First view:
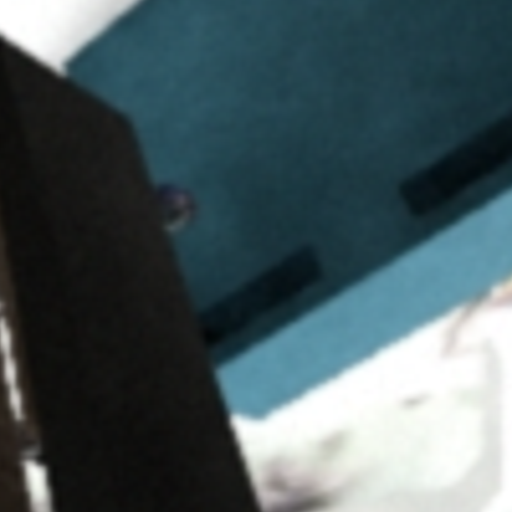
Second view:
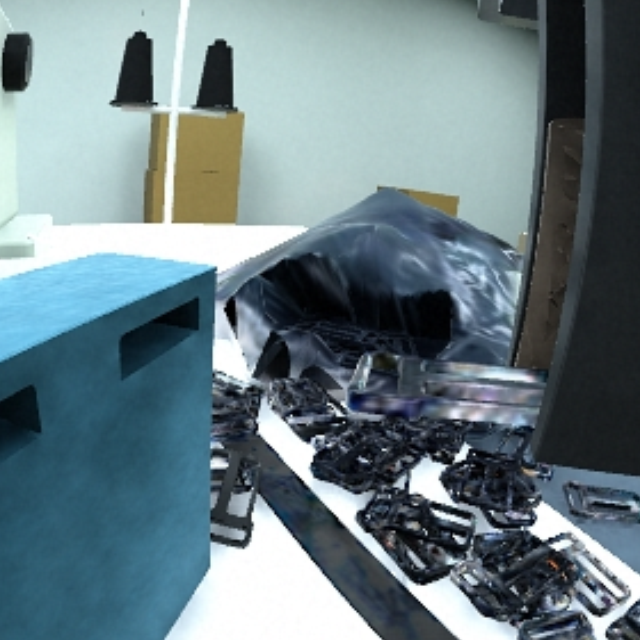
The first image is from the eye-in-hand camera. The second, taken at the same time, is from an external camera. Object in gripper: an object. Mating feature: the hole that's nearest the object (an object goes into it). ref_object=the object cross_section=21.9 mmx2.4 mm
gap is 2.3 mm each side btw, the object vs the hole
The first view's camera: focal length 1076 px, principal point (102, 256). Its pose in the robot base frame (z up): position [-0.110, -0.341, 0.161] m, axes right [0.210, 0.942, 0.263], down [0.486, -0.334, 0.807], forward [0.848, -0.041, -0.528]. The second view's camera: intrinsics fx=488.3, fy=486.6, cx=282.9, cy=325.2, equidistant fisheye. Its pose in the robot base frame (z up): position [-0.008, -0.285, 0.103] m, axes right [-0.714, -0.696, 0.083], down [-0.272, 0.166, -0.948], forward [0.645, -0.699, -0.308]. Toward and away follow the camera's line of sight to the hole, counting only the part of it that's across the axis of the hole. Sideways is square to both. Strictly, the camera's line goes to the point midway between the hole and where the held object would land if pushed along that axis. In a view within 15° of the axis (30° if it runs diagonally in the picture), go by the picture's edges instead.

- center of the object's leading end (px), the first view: (147, 240)
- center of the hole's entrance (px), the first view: (254, 299)
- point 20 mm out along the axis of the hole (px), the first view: (189, 268)
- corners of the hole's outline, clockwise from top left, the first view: (188, 320), (309, 242), (324, 276), (201, 353)
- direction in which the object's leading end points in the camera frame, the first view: [0.62, 0.21, 0.76]
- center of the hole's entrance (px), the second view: (164, 333)
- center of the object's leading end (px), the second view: (354, 375)
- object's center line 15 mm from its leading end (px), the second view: (455, 386)
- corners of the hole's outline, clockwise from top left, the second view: (119, 336), (199, 295), (198, 330), (120, 381)
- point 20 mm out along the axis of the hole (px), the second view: (278, 355)
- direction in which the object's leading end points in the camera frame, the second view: [-0.96, -0.09, 0.25]
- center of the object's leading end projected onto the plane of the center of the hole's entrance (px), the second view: (161, 338)
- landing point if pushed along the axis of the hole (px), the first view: (256, 293)
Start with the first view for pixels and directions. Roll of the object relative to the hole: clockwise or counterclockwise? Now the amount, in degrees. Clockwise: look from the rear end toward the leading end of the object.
4° clockwise
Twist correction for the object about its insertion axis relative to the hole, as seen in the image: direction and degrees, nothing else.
counterclockwise 4°
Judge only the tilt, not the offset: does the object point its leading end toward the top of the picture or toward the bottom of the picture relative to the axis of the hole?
up
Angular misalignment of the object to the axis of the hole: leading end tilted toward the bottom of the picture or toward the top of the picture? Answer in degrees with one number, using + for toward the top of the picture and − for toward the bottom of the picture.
3
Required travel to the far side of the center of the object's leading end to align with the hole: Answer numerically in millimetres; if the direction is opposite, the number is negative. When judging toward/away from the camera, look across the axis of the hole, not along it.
0.0
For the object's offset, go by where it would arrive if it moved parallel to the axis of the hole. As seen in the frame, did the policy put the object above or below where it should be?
Above
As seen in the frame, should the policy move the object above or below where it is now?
Below
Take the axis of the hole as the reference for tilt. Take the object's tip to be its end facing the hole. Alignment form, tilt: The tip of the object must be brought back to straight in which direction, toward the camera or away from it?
The tip must be brought back 2° toward the camera.
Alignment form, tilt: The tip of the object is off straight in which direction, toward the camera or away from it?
The tip is off straight by 2° away from the camera.
